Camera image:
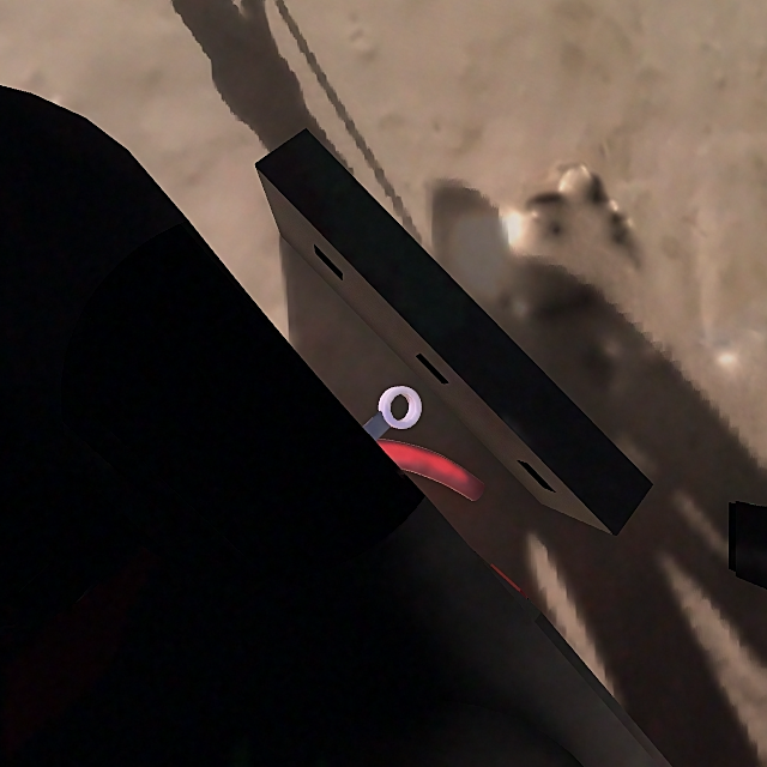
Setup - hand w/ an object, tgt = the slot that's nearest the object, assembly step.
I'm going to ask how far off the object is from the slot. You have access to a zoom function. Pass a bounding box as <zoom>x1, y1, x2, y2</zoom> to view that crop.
<zoom>340, 320, 500, 480</zoom>
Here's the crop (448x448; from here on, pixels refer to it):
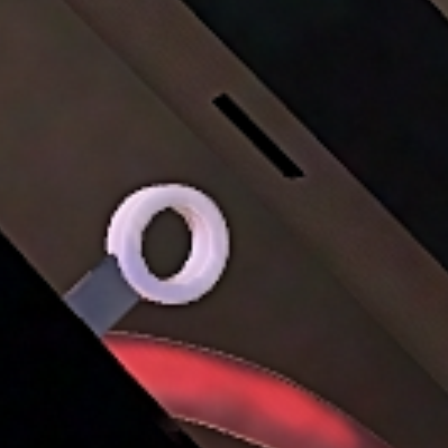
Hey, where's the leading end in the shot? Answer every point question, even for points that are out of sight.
(207, 204)
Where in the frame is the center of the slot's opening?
(257, 137)
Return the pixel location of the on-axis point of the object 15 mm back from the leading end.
(139, 270)
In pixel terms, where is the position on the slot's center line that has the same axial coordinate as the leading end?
(195, 198)
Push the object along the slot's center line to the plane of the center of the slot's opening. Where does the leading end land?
(270, 141)
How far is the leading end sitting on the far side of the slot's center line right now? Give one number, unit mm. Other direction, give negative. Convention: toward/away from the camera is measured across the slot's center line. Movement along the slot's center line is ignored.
-2.7
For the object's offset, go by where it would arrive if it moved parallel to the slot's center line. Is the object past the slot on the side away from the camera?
No
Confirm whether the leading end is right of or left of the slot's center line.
right
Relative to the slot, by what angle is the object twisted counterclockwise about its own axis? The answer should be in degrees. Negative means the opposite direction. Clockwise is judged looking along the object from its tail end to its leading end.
-12.1
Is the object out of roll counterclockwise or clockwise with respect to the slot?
clockwise
